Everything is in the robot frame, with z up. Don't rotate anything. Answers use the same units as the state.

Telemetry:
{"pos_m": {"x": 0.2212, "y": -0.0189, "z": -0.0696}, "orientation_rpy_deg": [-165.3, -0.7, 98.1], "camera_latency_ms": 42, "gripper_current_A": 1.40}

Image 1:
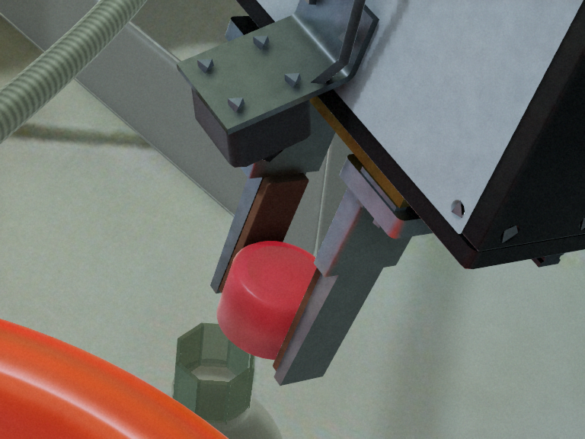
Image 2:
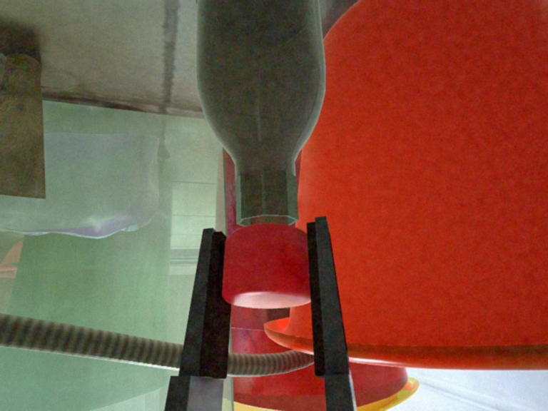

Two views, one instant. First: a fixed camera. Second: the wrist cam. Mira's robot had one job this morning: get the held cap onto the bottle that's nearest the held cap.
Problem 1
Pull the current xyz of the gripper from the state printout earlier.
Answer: {"x": 0.2212, "y": -0.0189, "z": -0.0696}
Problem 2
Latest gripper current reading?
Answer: 1.40 A
